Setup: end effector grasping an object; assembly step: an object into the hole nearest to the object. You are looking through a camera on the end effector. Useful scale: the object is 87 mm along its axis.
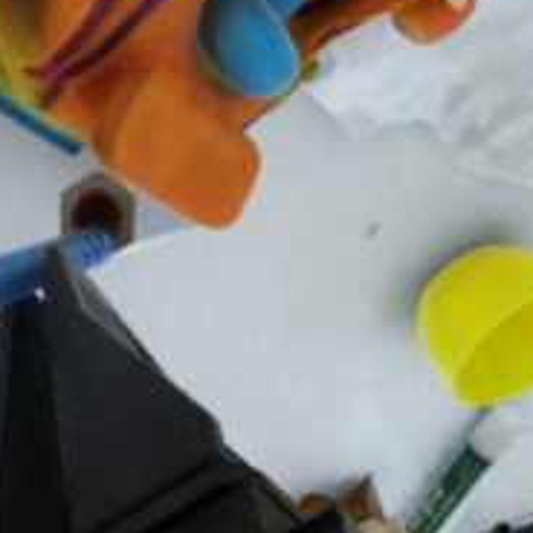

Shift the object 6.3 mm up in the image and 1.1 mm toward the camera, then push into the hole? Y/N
Yes. It's already straight, so go ahead.

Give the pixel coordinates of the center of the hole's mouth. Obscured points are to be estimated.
(96, 217)

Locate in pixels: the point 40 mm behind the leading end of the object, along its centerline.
(12, 275)

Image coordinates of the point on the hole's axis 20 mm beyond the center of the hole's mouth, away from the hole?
(57, 225)

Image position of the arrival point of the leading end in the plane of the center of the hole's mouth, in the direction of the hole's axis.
(98, 246)

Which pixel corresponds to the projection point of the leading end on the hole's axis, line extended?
(92, 217)

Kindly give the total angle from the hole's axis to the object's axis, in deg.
1.9°
